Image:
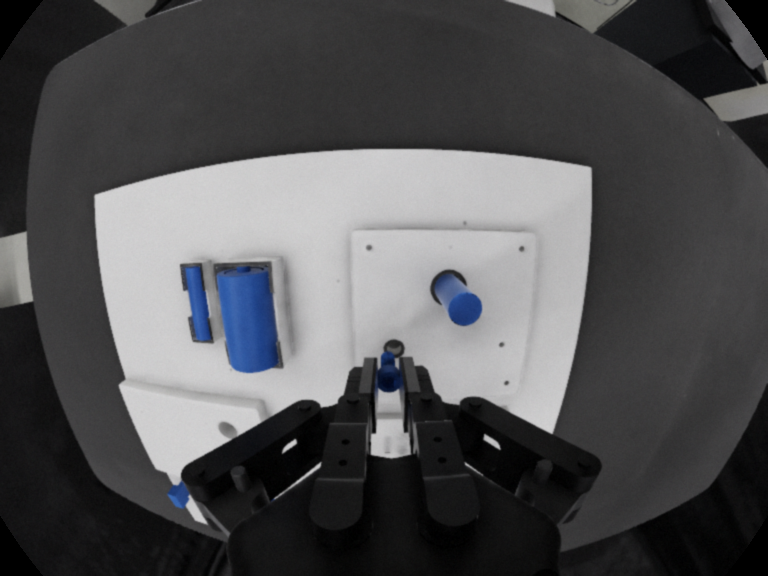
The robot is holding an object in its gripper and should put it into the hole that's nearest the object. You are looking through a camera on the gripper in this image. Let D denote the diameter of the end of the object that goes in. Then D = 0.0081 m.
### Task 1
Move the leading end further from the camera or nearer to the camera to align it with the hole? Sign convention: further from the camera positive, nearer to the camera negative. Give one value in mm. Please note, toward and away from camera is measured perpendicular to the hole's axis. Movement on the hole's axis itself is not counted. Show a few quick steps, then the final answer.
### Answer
Leading end at (387, 357), hole at (394, 348)
Gap along the axis ≈ 7.4 mm
Pushed straight in, it lands at (387, 352)
Its miss has a component of 3.0 px further from the camera
Scale that way ≈ 1.47 px/mm
Offset = 3.0 / 1.47 = 2.0 mm
Answer: -2.0

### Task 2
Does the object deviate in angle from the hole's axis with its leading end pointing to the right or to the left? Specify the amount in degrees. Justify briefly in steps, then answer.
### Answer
Leading end at (387, 357)
20 mm back along its center line: (388, 374)
If it were straight, that would be at (387, 374)
The difference has a component of 0.4 px to the right
At about 1.89 px/mm, that's 0.4 / 1.89 = 0.2 mm
Its tail end leans asin(0.2 / 20) = 1° that way, so its leading end points to the left
Answer: Left, 1 degree

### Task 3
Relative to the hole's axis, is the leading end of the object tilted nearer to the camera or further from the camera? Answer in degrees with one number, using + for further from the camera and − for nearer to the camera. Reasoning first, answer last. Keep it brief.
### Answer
If it were straight, the object would be seen about 26° from end-on
It's seen about 27° from end-on
Its tail end leans 27 - 26 = 1° further from the camera, so its leading end points nearer to the camera
Answer: -1
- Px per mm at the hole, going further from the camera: 1.5
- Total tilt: 1 degree
